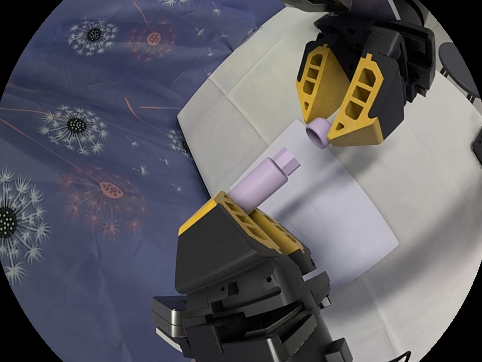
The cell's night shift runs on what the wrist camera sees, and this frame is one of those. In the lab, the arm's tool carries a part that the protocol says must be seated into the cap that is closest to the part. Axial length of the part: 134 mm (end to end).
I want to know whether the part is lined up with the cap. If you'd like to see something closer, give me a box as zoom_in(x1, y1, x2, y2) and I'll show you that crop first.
zoom_in(210, 80, 360, 230)
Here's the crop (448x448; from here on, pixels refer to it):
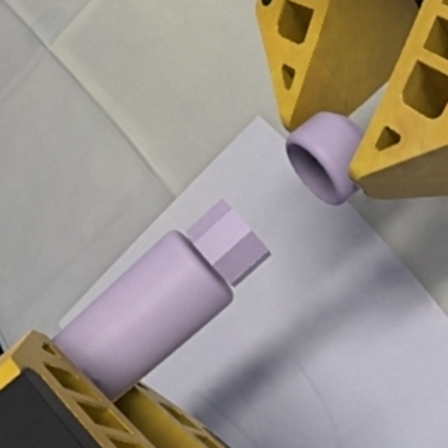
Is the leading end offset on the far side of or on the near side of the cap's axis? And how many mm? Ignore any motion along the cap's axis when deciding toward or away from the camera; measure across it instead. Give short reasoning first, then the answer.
Leading end at [247, 226], cap at [311, 173]
Gap along the axis ≈ 23.3 mm
Pushed straight in, it lands at [322, 165]
Its miss has a component of 13.0 px to the near side
Scale that way ≈ 1.45 px/mm
Offset = 13.0 / 1.45 = 9.0 mm
Answer: 9.0 mm to the near side
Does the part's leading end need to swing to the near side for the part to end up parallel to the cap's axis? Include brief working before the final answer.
If it were straight, the part would be seen about 79° from end-on
It's seen about 89° from end-on
Its rear end leans 89 - 79 = 10° to the far side, so its leading end points to the near side
Answer: No
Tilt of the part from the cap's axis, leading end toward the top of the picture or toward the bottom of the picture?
Up
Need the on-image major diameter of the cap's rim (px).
75
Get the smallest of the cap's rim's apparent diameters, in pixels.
25
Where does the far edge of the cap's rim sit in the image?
[302, 180]
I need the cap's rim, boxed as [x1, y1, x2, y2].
[287, 143, 336, 203]
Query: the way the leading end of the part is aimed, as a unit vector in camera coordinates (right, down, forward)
[0.70, -0.65, -0.29]
